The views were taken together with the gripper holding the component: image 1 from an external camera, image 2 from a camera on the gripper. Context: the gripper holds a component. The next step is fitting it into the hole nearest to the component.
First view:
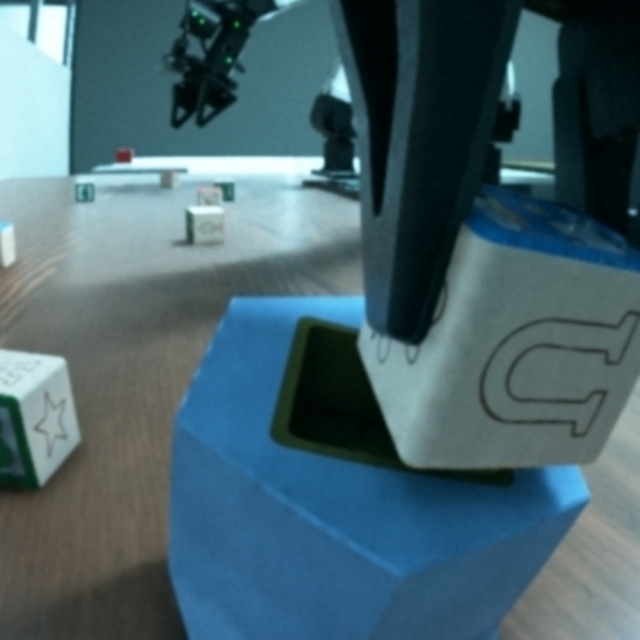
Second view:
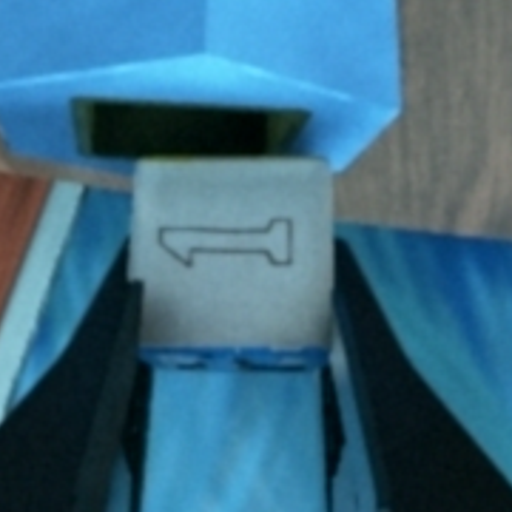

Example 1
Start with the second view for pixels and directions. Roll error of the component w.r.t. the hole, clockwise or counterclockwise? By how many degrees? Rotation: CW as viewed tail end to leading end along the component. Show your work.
Across its leading end, its midline runs from [150, 184] to [330, 183]
Matched to the hole, that would run from [149, 178] to [327, 188]
So it's rolled about 12° counterclockwise
Final answer: Counterclockwise, 12°
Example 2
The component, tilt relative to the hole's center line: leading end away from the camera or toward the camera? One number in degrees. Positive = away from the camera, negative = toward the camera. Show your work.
If it were straight, the component would be seen about 77° from end-on
It's seen about 73° from end-on
Its tail end leans 77 - 73 = 4° toward the camera, so its leading end points away from the camera
Final answer: 4
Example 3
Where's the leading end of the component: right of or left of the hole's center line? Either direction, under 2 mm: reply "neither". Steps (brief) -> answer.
Leading end at [239, 184], hole at [184, 136]
Gap along the axis ≈ 5.8 mm
Pushed straight in, it lands at [240, 151]
Its miss has a component of 56.2 px right
Scale that way ≈ 6.01 px/mm
Offset = 56.2 / 6.01 = 9.4 mm
Final answer: Right
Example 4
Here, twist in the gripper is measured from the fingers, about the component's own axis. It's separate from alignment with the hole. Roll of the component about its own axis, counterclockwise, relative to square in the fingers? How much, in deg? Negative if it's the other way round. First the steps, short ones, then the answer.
Across its leading end, its midline runs from [150, 184] to [330, 183]
Square in the fingers, that would run from [149, 182] to [329, 185]
So it's rolled about 5° counterclockwise
Final answer: 5
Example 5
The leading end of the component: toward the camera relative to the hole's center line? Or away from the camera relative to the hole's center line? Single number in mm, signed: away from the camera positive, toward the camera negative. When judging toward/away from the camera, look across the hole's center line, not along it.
8.1
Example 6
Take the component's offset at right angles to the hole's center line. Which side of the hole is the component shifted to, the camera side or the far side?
The far side, 8.1 mm.
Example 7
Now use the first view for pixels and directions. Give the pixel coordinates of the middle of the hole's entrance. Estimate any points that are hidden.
[393, 393]
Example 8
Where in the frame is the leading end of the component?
[470, 405]
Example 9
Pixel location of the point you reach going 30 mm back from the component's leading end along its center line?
[539, 218]
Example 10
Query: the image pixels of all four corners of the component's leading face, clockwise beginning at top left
[353, 343], [513, 361], [600, 467], [401, 471]
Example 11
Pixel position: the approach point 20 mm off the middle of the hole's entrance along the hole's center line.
[431, 287]
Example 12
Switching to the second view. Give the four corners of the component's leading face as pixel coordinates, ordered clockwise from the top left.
[133, 155], [331, 153], [329, 207], [164, 208]
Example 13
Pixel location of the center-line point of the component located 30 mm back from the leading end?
[235, 361]
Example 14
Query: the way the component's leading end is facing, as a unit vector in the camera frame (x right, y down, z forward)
[0.04, -0.90, 0.43]
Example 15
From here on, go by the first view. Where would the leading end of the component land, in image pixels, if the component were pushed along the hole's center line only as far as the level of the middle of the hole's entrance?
[457, 433]
